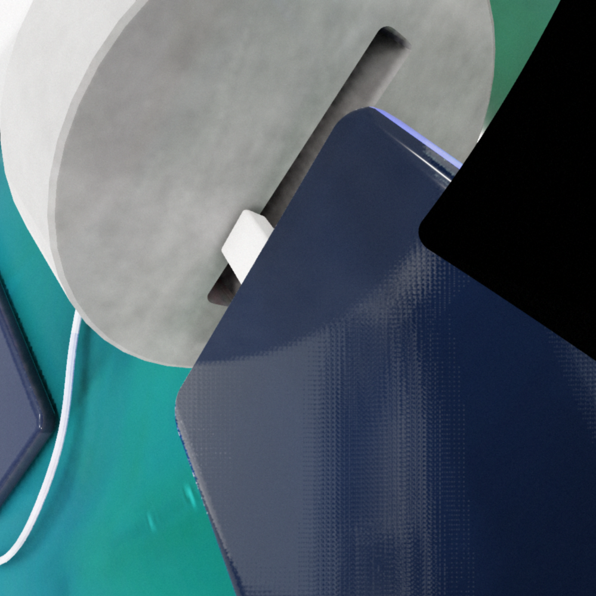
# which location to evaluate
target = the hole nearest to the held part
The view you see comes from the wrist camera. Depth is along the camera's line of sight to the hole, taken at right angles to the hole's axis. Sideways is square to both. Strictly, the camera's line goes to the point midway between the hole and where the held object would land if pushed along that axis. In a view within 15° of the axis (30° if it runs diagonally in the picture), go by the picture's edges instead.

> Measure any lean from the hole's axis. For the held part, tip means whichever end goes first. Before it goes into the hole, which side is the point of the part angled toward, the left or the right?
It's angled toward the right.
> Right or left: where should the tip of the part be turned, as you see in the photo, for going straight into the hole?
left
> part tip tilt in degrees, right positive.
3.3
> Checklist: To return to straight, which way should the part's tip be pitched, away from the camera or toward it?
The tip should be pitched 14.8° toward the camera.
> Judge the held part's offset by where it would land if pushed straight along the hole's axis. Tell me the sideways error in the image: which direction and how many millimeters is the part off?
Left, 17.4 mm
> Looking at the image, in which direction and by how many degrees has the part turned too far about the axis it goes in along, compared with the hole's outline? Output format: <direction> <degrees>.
counterclockwise 2.5
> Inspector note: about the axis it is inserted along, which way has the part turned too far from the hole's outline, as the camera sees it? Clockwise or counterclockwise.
counterclockwise
